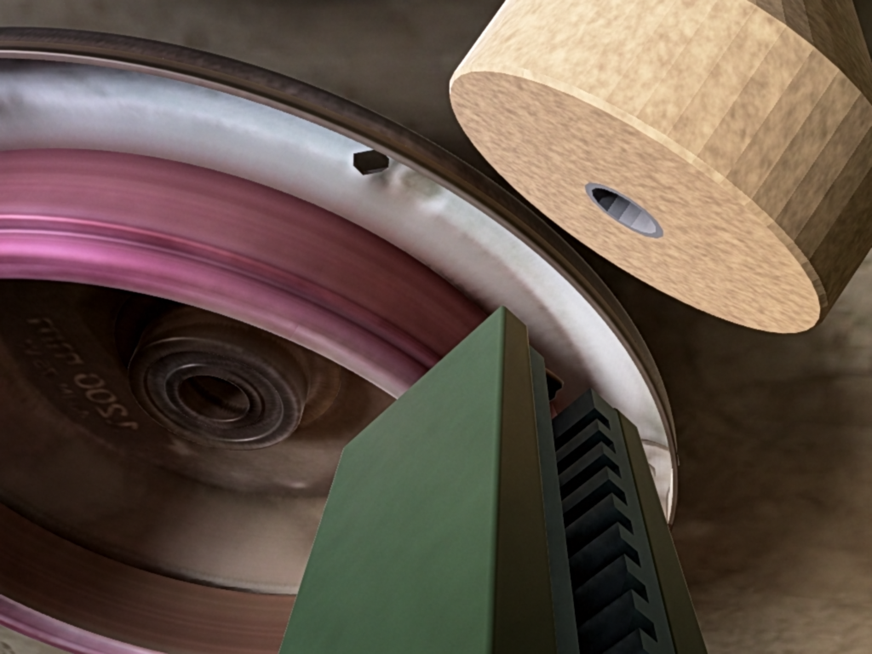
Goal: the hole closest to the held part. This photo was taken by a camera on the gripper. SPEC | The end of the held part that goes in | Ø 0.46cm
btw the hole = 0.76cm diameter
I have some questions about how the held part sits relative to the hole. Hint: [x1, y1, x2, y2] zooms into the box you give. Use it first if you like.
[460, 120, 740, 400]
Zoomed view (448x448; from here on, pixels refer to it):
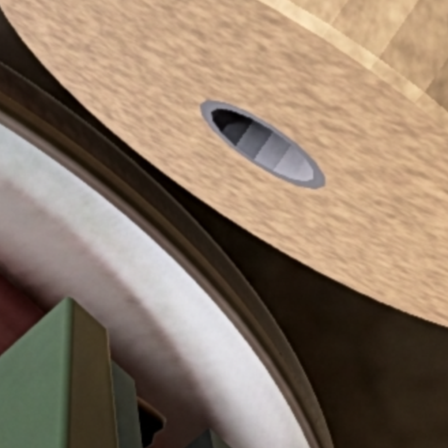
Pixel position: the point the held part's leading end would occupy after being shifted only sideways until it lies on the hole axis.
(105, 371)
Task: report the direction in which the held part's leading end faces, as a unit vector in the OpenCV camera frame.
[0.59, -0.81, 0.03]
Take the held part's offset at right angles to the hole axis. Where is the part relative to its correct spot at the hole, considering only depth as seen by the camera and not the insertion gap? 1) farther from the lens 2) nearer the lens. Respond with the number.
1
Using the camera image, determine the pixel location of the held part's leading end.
(139, 400)
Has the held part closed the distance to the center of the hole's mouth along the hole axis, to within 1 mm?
No
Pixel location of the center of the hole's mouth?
(261, 145)
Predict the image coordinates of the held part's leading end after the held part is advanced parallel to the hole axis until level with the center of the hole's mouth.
(292, 177)
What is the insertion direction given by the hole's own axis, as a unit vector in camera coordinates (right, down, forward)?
[0.57, -0.82, 0.08]
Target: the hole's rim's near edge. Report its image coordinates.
(271, 129)
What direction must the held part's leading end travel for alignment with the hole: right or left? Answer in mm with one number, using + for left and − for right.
2.8
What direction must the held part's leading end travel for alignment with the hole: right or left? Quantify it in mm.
2.8 mm left
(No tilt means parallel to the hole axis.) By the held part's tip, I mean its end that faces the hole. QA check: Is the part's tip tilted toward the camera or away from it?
The tip is tilted 2° toward the camera.
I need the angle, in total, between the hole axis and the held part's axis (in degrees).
3
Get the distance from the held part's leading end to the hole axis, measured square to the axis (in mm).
3.7
